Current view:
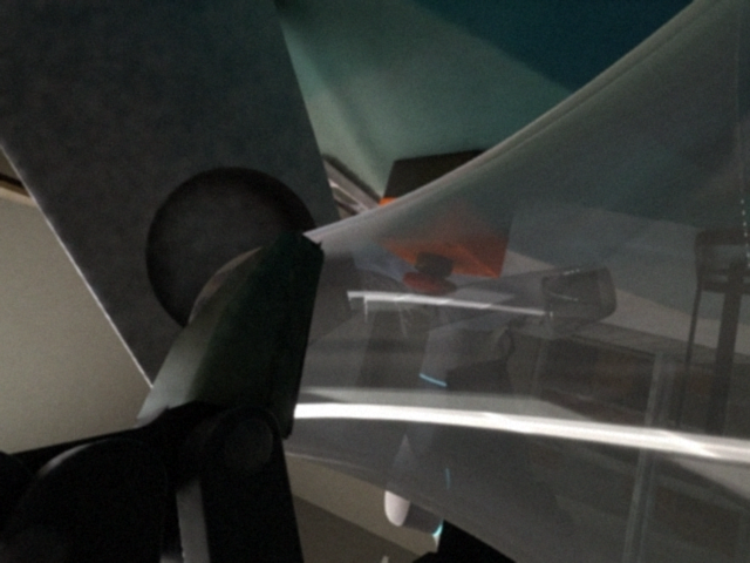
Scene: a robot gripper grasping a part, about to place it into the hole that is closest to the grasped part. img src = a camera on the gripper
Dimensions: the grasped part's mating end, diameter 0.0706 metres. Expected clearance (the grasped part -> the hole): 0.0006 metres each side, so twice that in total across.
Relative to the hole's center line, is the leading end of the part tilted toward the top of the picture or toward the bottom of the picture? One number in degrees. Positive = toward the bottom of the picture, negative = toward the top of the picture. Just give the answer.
13
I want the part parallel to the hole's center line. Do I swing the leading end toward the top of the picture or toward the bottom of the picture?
Up
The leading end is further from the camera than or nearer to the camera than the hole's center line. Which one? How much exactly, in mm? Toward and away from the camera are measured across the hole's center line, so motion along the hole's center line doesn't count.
Further, 13.2 mm
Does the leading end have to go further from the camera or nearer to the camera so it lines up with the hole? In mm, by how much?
Nearer, 13.2 mm
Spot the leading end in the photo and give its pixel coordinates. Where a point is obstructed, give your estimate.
x=285, y=340
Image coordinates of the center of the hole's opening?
x=248, y=257
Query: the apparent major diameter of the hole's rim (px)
178 px
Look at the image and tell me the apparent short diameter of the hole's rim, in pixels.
174 px
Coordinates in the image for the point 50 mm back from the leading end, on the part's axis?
x=382, y=338
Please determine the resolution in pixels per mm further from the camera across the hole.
2.4
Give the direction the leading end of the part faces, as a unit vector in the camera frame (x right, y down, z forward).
[-0.72, 0.12, 0.69]
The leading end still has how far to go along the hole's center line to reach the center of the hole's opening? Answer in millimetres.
24.1 mm
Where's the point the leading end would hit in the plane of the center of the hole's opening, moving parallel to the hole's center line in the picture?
x=257, y=328
